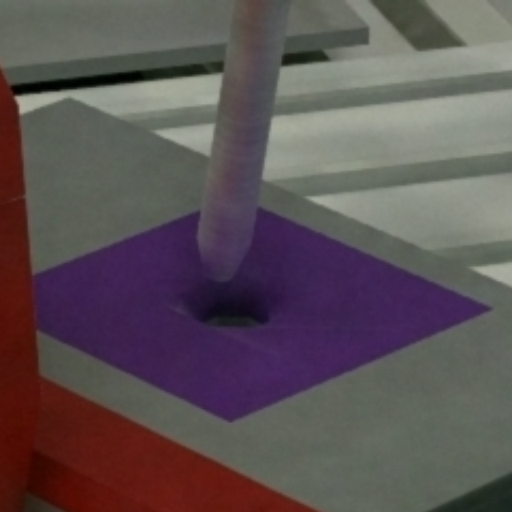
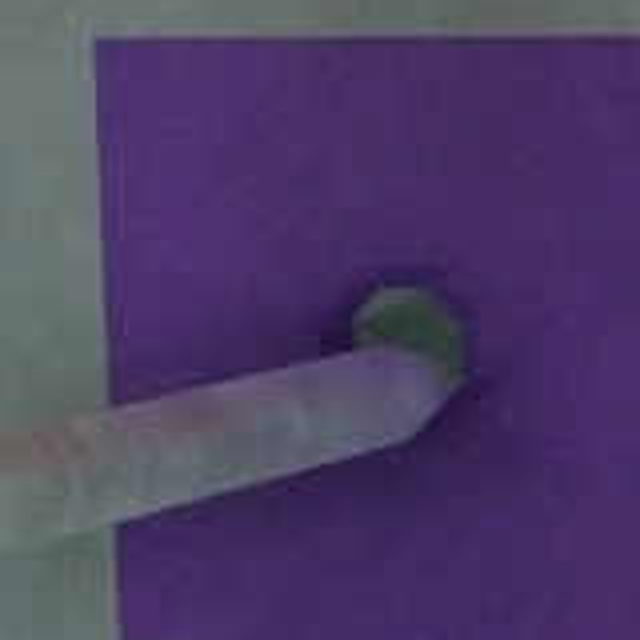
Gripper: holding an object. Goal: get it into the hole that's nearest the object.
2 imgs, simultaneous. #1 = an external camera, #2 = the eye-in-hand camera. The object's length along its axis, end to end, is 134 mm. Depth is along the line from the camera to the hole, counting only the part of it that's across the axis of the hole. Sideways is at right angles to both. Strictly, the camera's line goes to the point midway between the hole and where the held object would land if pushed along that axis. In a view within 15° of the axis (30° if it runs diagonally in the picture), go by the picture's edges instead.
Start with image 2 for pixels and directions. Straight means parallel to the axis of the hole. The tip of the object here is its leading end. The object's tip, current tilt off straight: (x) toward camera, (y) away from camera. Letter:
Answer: x
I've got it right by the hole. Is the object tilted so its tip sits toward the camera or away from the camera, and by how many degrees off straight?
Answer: Tip toward the camera, 10°
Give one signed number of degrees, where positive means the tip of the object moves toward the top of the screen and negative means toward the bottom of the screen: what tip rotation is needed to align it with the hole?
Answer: 6
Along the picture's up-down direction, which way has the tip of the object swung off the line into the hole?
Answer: Downward
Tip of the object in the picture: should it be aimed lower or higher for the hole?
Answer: higher
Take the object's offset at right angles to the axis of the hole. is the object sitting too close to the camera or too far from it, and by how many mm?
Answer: too close to the camera, 2.3 mm
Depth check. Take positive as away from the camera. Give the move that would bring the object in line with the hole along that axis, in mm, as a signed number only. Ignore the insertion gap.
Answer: +2.3
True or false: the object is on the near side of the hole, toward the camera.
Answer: True
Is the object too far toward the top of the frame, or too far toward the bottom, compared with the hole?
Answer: Too far toward the bottom
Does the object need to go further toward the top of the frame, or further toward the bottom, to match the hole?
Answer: Further toward the top
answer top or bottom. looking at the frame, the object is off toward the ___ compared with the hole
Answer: bottom
